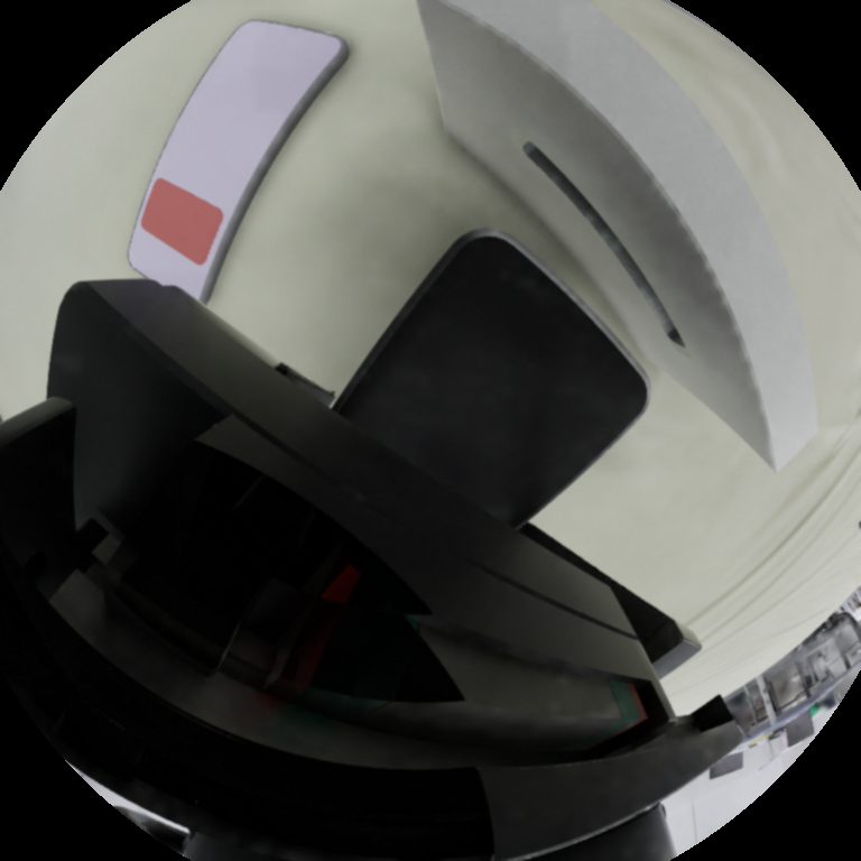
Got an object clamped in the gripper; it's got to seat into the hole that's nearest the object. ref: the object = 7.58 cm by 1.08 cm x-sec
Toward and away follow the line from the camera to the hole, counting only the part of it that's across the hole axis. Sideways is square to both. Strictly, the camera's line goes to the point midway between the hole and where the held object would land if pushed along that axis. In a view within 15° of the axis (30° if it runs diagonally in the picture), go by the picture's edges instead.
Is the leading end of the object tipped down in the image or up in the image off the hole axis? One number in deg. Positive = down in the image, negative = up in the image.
-7
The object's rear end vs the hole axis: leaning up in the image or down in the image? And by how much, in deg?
7 deg down
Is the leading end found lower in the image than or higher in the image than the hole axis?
lower
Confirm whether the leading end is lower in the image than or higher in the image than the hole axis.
lower
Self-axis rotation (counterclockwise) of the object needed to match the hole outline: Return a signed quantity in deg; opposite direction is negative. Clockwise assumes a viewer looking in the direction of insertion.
0
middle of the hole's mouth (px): (616, 246)
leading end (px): (586, 305)
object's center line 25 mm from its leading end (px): (528, 369)
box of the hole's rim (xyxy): [522, 141, 681, 346]
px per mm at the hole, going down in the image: 3.5
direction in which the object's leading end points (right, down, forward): [0.61, -0.69, -0.40]
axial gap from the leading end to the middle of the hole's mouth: 19.6 mm
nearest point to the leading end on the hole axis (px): (568, 287)
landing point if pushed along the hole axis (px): (634, 263)
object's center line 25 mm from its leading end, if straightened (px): (520, 361)
